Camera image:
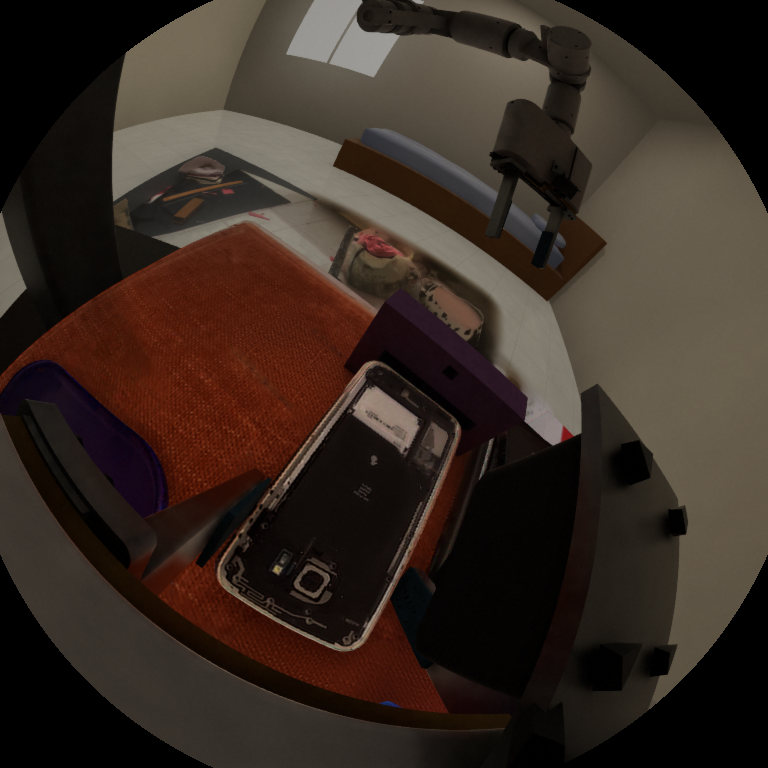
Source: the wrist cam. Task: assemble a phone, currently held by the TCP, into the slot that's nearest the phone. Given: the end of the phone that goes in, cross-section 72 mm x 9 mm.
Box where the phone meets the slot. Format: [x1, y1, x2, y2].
[160, 300, 600, 740]
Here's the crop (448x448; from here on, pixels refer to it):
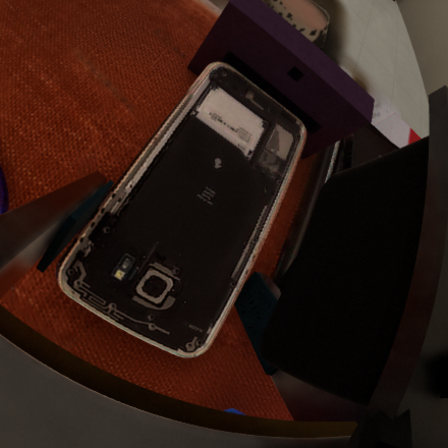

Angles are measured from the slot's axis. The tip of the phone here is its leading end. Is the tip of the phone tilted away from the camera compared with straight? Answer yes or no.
no

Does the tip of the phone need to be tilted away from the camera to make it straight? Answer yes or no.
yes

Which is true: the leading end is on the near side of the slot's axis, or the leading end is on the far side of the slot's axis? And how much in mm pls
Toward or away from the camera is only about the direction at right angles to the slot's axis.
far side, 1.8 mm

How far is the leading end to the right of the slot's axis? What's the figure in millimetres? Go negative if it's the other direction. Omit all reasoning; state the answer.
-5.2
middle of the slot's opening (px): (273, 94)
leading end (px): (262, 95)
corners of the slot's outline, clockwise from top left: (228, 49), (323, 127), (312, 134), (220, 60)
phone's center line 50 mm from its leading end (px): (224, 162)
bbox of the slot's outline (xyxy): [220, 49, 323, 134]
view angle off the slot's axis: 45°
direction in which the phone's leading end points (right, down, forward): [0.44, -0.64, 0.63]
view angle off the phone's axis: 49°
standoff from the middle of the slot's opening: 3.1 mm
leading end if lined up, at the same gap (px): (271, 97)
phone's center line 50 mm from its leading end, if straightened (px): (224, 159)
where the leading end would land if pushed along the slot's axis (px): (264, 91)
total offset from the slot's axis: 5.5 mm
